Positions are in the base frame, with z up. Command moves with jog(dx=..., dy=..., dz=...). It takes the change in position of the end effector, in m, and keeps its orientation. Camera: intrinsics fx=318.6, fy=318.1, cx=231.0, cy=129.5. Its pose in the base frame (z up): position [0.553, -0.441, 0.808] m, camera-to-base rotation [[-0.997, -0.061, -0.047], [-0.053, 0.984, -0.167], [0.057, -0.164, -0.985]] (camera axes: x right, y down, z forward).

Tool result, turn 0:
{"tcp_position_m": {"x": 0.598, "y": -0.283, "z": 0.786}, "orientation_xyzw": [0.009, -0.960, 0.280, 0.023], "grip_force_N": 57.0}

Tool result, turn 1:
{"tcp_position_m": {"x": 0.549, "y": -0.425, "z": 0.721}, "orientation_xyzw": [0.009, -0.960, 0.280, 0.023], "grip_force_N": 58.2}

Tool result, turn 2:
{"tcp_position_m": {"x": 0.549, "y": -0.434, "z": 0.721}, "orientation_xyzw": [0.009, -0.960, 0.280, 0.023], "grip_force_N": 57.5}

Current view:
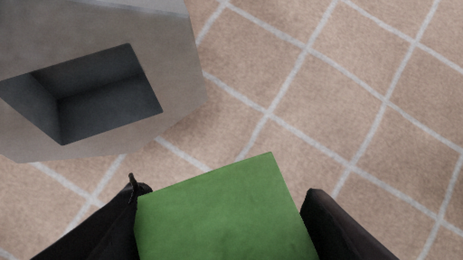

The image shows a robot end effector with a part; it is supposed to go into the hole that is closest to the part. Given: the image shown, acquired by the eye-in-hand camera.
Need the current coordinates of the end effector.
{"x": 0.549, "y": -0.434, "z": 0.721}

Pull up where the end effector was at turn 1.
{"x": 0.549, "y": -0.425, "z": 0.721}
